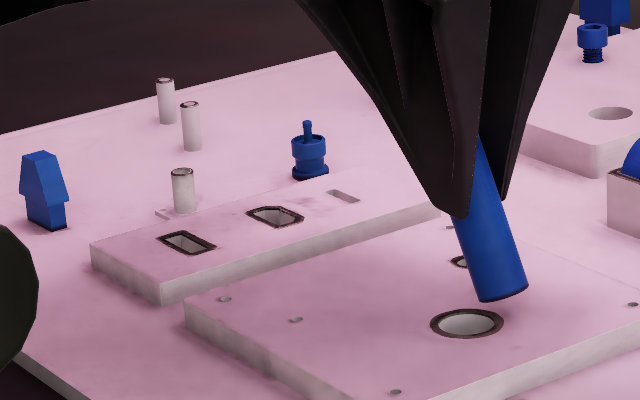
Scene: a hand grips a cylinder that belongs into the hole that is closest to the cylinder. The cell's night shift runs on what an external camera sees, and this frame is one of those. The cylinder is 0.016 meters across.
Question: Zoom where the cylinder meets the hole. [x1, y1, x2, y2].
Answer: [400, 170, 600, 370]
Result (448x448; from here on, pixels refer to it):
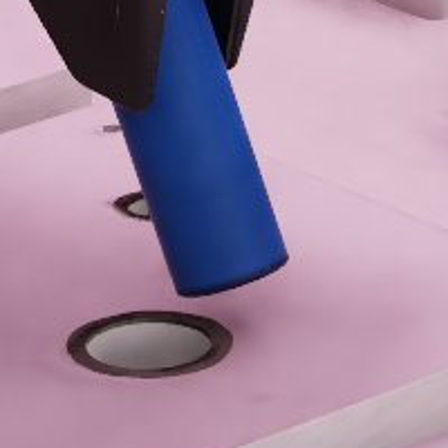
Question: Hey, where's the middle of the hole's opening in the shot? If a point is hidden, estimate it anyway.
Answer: [148, 343]
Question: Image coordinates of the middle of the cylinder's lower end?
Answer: [233, 278]
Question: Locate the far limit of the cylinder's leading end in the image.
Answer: [236, 267]
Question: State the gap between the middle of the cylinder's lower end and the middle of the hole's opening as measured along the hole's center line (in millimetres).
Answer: 6.7 mm
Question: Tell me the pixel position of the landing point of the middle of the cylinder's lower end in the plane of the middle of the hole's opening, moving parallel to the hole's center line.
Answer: [235, 324]
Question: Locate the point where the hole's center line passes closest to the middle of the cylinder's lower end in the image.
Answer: [146, 297]
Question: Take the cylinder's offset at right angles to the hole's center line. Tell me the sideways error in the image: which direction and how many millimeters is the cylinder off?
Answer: Right, 11.8 mm
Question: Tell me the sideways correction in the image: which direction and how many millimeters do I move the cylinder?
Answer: Left, 11.8 mm
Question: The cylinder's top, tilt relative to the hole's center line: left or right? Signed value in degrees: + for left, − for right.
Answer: 16
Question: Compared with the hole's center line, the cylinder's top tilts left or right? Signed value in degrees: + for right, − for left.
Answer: -16
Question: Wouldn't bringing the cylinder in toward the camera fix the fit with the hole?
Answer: Yes
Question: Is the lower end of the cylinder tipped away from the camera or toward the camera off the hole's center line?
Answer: Toward
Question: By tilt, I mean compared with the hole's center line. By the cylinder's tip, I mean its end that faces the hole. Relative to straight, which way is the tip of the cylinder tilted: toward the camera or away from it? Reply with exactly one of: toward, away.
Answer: toward
